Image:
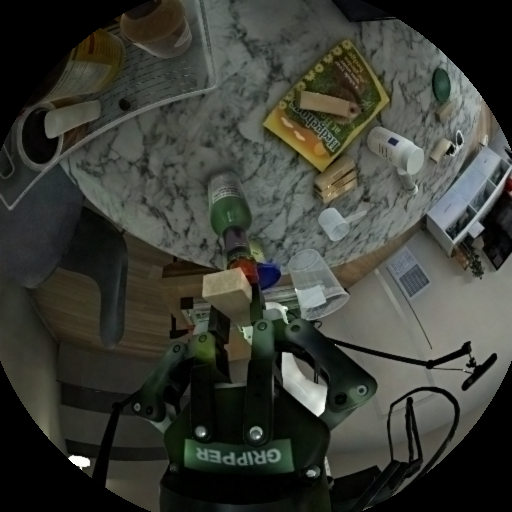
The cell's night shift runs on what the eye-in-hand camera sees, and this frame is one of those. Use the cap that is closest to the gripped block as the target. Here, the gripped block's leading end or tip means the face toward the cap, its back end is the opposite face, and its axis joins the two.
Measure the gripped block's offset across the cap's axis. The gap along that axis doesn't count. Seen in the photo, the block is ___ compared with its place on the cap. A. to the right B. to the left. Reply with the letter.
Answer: B
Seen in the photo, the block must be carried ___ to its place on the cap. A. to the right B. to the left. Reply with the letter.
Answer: A
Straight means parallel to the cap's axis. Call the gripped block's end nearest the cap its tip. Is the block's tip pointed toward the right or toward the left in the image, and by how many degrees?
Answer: Toward the right, 6°
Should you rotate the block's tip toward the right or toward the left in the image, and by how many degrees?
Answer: Toward the left, 6°
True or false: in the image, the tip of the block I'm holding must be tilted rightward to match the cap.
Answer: False
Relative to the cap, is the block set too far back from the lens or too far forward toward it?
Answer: Too far forward toward the lens, 5 mm.
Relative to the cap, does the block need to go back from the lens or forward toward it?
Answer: Back from the lens, 5 mm.
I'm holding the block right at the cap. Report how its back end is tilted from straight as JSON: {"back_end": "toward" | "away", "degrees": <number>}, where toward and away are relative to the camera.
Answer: {"back_end": "away", "degrees": 3}
